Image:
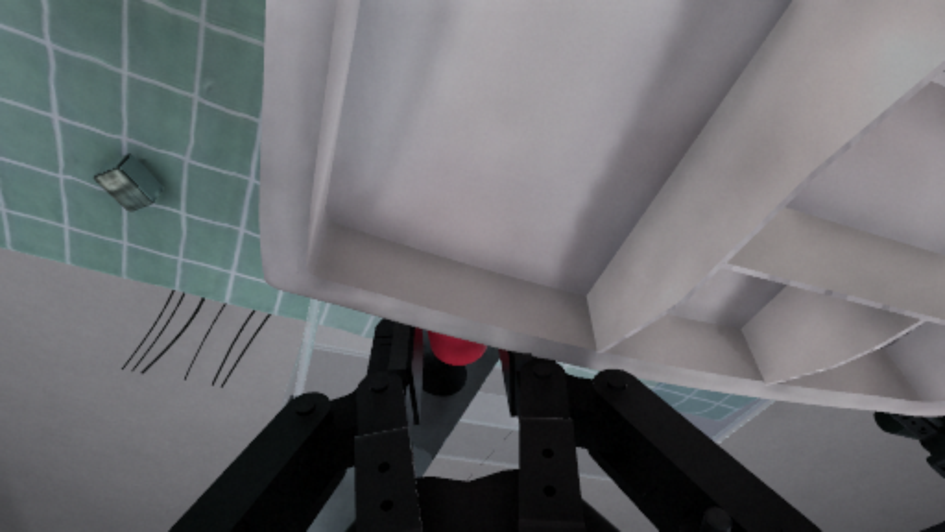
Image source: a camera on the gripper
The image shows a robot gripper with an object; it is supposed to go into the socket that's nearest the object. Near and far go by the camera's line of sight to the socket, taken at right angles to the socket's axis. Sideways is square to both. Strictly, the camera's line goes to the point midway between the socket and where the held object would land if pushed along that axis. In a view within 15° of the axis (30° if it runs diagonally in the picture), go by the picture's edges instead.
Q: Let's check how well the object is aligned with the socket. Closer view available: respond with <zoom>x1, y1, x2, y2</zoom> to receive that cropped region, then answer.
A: <zoom>380, 270, 570, 460</zoom>
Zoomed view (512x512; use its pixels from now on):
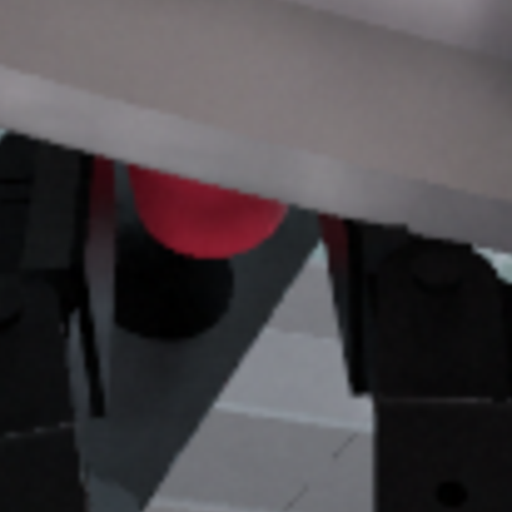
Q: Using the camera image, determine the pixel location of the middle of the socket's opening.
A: (155, 267)
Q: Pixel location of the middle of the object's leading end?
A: (212, 200)
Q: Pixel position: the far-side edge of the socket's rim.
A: (185, 211)
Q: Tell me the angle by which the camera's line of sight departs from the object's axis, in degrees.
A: 36 degrees
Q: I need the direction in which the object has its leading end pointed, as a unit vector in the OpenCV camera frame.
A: [0.01, 0.70, 0.72]
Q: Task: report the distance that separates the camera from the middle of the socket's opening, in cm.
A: 20.4 cm
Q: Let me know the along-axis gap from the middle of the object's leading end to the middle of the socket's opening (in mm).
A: 19.1 mm
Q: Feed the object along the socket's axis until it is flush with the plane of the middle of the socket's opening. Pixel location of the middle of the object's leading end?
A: (170, 279)
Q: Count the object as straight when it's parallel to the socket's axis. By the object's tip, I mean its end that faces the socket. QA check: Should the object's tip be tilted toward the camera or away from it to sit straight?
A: The tip should be tilted 10° toward the camera.
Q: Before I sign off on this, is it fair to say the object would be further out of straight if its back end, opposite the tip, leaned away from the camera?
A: No
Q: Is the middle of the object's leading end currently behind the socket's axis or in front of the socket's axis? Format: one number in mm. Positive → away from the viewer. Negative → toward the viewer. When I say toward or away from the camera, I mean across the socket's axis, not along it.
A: -0.6
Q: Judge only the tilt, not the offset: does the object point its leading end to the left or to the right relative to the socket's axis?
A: Right
